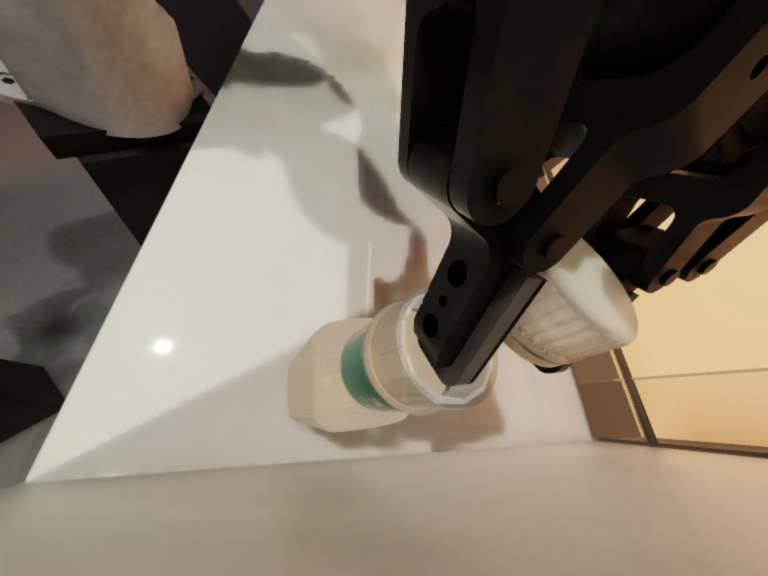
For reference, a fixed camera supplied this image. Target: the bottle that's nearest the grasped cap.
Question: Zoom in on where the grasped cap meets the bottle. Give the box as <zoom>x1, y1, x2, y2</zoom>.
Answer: <zoom>350, 210, 660, 520</zoom>
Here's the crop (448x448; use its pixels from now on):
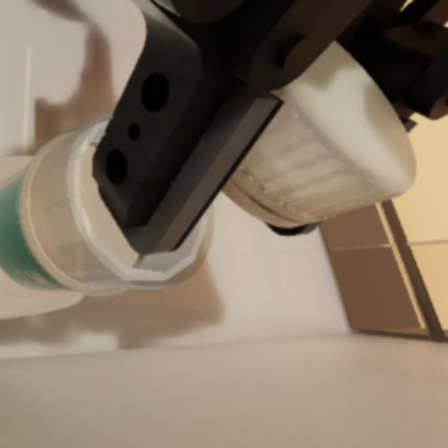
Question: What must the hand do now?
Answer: Swing the grasped cap's back end 6° down in the image and 4° towards the camera, pivoting on its leading end. Shift the grasped cap 4 mm down in the image and 22 mm towards the camera. Then guide it straight on.
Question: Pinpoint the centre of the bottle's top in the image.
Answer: (144, 191)
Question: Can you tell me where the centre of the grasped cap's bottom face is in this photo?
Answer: (246, 133)
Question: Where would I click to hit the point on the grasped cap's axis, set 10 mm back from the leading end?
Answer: (289, 111)
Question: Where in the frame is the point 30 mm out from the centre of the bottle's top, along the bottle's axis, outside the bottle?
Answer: (271, 149)
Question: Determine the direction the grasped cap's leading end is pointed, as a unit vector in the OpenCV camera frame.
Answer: [-0.44, 0.48, 0.76]
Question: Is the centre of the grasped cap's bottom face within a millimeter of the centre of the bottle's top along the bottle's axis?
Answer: no
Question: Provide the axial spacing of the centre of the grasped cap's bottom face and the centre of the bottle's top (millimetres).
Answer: 14
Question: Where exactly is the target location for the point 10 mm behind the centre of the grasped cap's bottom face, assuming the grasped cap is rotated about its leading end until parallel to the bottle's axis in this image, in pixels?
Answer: (290, 116)
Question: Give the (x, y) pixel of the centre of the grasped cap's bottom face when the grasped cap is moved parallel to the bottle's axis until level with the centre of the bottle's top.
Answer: (199, 151)
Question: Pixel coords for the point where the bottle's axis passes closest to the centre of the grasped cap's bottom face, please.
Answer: (190, 176)
